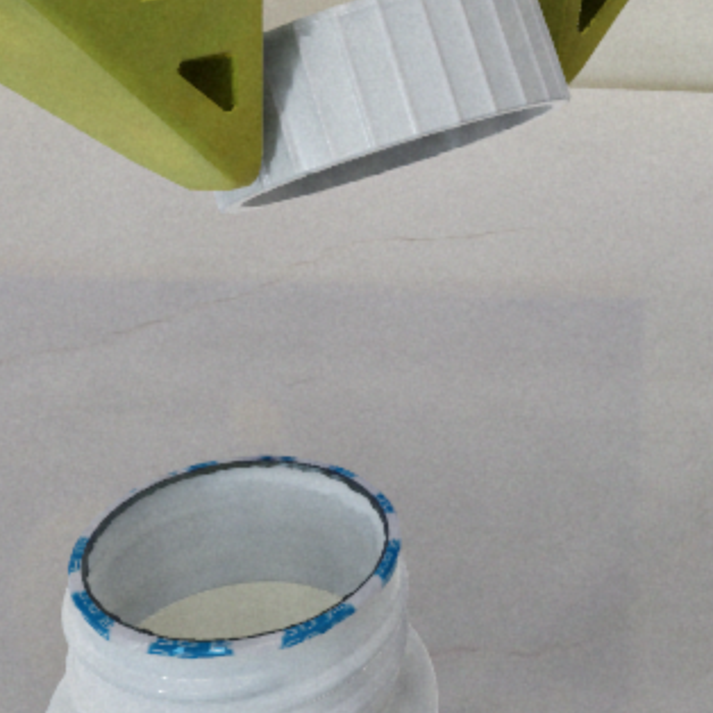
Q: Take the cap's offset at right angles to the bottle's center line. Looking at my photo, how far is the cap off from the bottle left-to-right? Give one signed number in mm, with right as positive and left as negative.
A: +18.6 mm
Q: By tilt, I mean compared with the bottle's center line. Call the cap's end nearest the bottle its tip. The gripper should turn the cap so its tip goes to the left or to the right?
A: So the tip goes to the left.
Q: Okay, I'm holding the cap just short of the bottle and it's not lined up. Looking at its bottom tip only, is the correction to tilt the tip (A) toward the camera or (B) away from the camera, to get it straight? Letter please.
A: B
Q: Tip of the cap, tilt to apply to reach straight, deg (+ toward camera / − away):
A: -23°
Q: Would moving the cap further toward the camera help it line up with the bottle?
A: Yes
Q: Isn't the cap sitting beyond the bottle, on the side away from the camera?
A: Yes
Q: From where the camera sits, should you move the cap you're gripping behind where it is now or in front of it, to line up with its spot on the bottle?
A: In front
